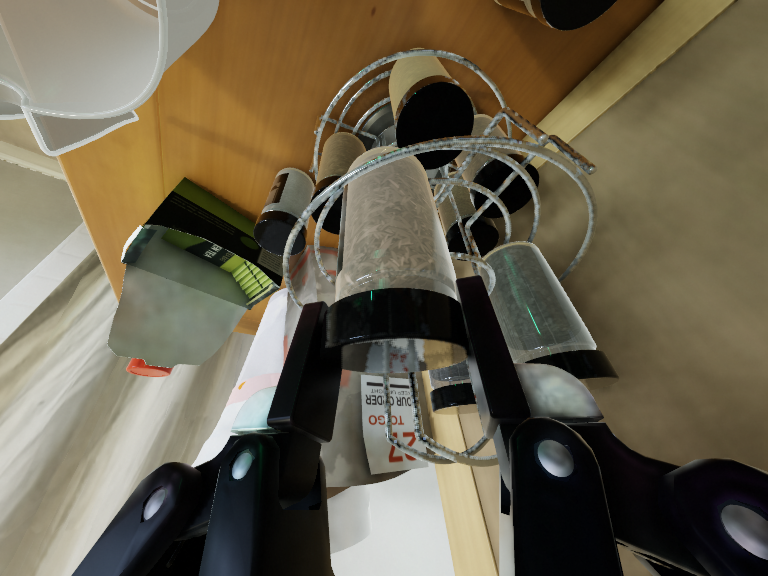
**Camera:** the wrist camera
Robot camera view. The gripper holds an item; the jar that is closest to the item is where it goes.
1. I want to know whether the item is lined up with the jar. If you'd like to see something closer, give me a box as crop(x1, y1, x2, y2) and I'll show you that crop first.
crop(260, 180, 510, 430)
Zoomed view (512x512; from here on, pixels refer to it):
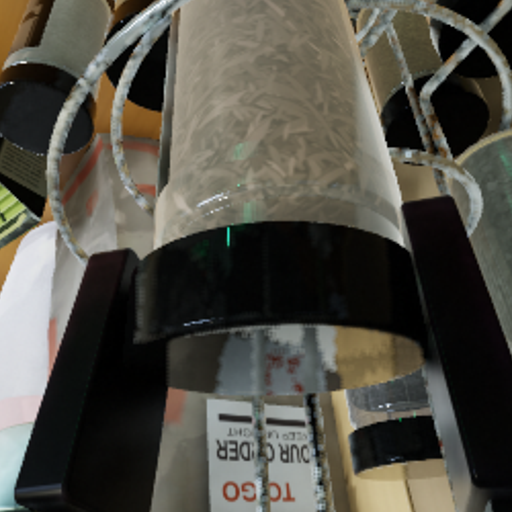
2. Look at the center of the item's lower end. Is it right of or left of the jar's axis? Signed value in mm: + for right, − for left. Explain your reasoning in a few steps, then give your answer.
Leading end at (274, 288), jar at (282, 268)
Gap along the axis ≈ 3.5 mm
Pushed straight on, it lands at (272, 269)
Its miss has a component of 10.0 px left
Scale that way ≈ 6.04 px/mm
Offset = 10.0 / 6.04 = 1.7 mm
Final answer: -1.7
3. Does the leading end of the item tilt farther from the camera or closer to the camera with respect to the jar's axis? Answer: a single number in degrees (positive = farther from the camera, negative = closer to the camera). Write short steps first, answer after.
Leading end at (274, 288)
10 mm back along its center line: (276, 350)
If it were straight, that would be at (279, 348)
The difference has a component of 2.3 px farther from the camera
At about 2.4 px/mm, that's 2.3 / 2.4 = 1.0 mm
Its back end leans asin(1.0 / 10) = 6° that way, so its leading end points closer to the camera
Final answer: -6
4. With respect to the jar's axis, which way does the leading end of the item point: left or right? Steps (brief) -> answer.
Leading end at (274, 288)
10 mm back along its center line: (276, 350)
If it were straight, that would be at (279, 348)
The difference has a component of 2.8 px left
At about 6.65 px/mm, that's 2.8 / 6.65 = 0.4 mm
Its back end leans asin(0.4 / 10) = 2° that way, so its leading end points right
Final answer: Right
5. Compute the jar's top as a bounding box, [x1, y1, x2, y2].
[153, 188, 411, 320]
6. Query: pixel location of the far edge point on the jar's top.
(286, 320)
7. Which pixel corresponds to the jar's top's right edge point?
(410, 256)
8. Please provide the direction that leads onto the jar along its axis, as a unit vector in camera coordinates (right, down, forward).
[-0.05, -0.81, 0.58]
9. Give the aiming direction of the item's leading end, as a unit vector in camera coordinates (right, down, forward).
[-0.02, -0.87, 0.49]
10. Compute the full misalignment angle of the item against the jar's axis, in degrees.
6 deg
